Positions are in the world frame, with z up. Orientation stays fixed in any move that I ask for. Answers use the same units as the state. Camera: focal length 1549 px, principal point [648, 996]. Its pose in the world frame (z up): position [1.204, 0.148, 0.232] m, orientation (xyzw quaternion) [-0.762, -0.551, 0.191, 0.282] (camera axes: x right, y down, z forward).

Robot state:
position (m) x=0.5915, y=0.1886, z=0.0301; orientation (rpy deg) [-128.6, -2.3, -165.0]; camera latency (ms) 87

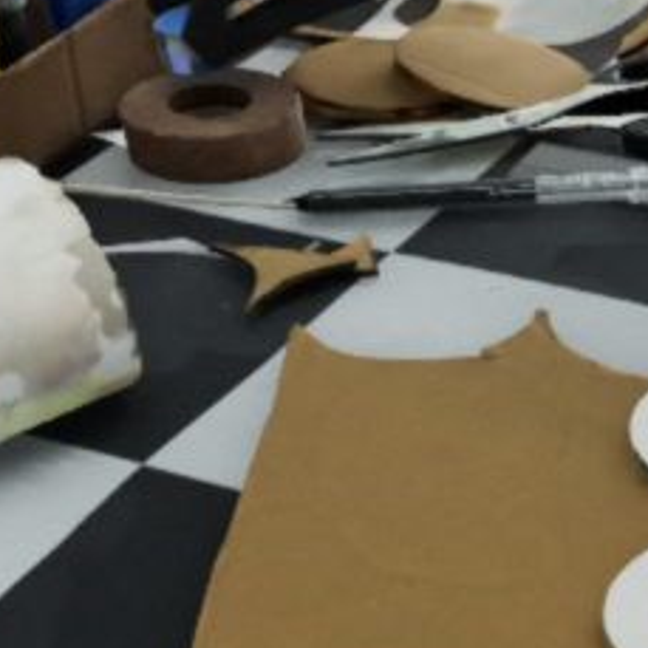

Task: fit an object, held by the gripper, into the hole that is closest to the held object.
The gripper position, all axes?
x=0.5915, y=0.1886, z=0.0301
